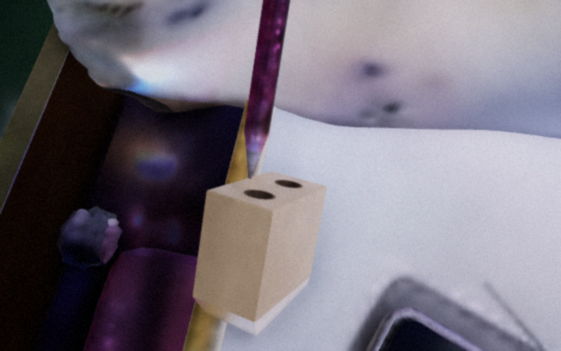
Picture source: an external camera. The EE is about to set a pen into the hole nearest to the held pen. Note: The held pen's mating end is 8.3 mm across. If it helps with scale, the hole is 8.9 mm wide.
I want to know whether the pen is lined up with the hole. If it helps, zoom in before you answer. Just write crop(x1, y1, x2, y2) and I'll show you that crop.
crop(210, 110, 310, 210)
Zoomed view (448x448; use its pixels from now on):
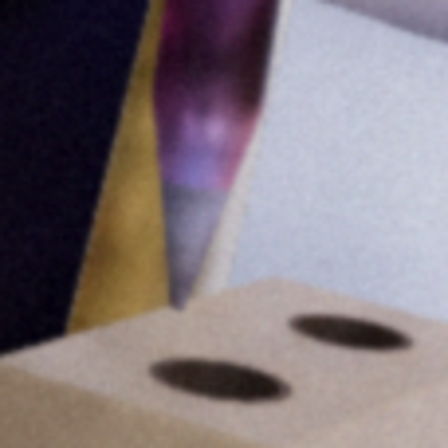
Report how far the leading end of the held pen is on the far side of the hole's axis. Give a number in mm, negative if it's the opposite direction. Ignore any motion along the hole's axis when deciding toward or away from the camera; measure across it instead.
-0.7
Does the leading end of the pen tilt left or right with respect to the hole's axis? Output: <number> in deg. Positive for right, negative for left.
+0.2
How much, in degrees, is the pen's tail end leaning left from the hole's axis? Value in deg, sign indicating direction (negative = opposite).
+0.2
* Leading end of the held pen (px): (177, 308)
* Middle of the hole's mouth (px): (220, 380)
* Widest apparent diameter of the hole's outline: 121 px
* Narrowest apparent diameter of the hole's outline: 33 px
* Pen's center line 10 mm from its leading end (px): (198, 170)
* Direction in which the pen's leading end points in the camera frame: [-0.15, 0.98, 0.13]
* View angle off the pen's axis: 81.8°
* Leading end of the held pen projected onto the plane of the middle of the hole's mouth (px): (167, 374)
